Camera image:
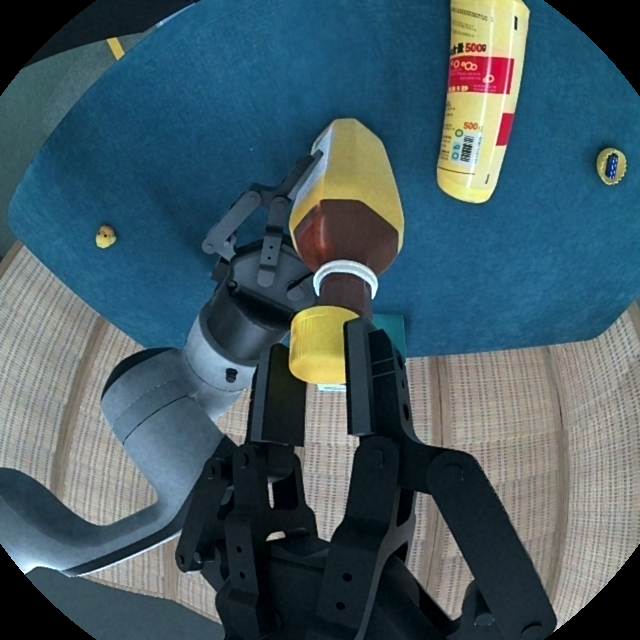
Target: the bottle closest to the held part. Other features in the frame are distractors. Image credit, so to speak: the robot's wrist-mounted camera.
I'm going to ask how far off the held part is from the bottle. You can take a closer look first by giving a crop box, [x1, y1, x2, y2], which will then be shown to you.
[270, 250, 410, 390]
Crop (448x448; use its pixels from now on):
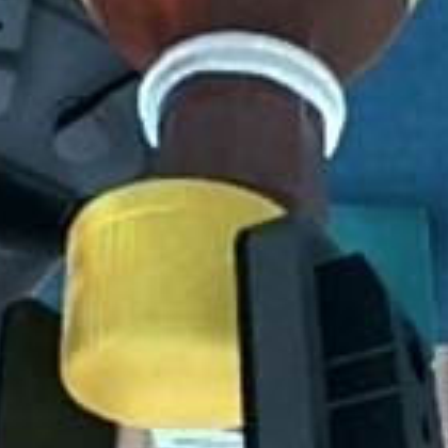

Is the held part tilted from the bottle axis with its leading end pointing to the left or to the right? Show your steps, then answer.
Leading end at (187, 245)
10 mm back along its center line: (188, 316)
If it were straight, that would be at (181, 317)
The difference has a component of 7.2 px to the right
At about 8.36 px/mm, that's 7.2 / 8.36 = 0.9 mm
Its tail end leans asin(0.9 / 10) = 5° that way, so its leading end points to the left
Final answer: Left

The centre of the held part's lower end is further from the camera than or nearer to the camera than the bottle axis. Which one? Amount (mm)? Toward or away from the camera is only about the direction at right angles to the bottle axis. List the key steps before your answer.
Leading end at (187, 245), bottle at (236, 226)
Gap along the axis ≈ 6.9 mm
Pushed straight on, it lands at (191, 200)
Its miss has a component of 22.7 px nearer to the camera
Scale that way ≈ 4.13 px/mm
Offset = 22.7 / 4.13 = 5.5 mm
Final answer: Nearer, 5.5 mm

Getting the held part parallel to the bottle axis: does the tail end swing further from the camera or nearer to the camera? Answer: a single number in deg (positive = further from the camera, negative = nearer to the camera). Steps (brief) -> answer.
If it were straight, the held part would be seen about 59° from end-on
It's seen about 58° from end-on
Its tail end leans 59 - 58 = 1° nearer to the camera, so its leading end points further from the camera
Final answer: 1

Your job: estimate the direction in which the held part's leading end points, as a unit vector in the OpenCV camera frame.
[0.01, -0.83, 0.56]

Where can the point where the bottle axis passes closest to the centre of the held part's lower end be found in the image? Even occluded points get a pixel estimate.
(234, 270)
